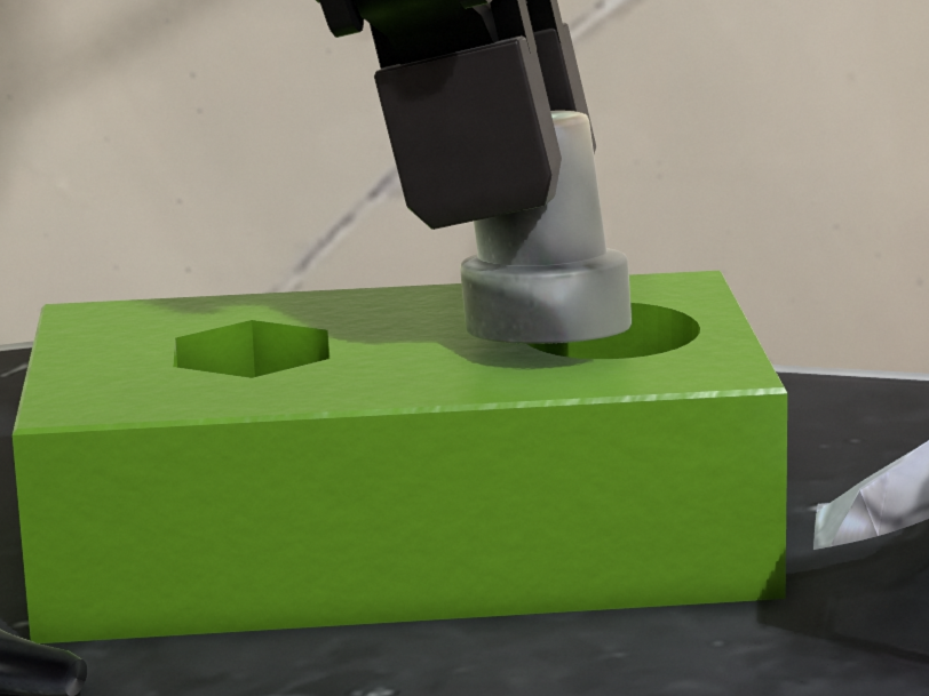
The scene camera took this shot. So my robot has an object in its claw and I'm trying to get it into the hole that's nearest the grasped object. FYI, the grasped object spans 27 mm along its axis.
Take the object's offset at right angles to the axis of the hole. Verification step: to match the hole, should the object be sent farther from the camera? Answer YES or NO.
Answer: YES
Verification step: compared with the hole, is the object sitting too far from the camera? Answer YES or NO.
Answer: NO
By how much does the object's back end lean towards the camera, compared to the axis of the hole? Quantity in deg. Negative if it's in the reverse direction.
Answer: -8
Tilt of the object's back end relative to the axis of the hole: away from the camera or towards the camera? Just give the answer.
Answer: away
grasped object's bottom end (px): [548, 329]
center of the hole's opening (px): [608, 329]
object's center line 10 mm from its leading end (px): [545, 249]
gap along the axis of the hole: 2.8 mm
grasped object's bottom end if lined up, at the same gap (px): [608, 308]
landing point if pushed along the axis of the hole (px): [549, 350]
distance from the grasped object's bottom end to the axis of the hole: 10.8 mm
